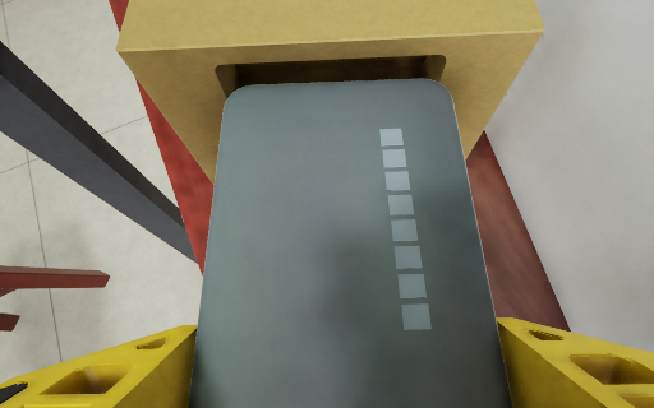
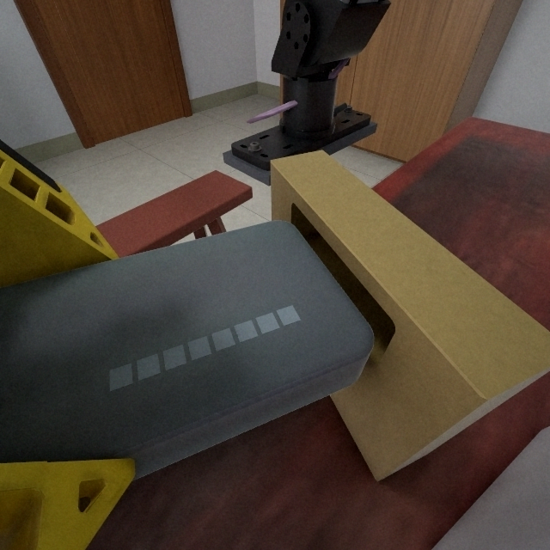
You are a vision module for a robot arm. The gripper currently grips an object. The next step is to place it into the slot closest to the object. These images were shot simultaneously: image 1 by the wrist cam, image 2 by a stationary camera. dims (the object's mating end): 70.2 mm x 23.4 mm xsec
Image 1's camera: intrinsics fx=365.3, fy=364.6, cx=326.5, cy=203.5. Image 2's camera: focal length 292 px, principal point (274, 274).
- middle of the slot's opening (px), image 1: (330, 87)
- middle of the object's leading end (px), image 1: (336, 102)
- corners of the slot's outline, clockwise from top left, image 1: (211, 65), (448, 54), (430, 106), (233, 114)
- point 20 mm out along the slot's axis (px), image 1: (332, 138)
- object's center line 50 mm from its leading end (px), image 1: (341, 243)
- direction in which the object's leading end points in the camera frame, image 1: [-0.02, -0.91, 0.40]
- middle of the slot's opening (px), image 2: (329, 273)
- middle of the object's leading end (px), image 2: (324, 286)
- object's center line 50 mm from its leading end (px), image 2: (198, 327)
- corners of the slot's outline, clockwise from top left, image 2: (291, 200), (398, 326), (377, 366), (290, 242)
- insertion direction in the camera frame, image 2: [0.92, -0.28, 0.26]
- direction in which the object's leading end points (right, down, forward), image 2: [0.93, -0.28, 0.26]
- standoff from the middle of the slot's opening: 2.4 mm
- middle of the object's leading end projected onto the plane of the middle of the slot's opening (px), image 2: (330, 284)
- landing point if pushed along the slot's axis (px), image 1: (336, 96)

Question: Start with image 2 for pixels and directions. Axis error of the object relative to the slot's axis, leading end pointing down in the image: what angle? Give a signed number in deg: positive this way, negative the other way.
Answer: 0

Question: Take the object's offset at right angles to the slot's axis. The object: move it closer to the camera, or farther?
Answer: Closer

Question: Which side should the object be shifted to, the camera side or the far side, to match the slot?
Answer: The camera side, 2.5 mm.

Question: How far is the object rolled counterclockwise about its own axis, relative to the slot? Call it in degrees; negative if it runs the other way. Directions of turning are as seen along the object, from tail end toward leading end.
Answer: 0
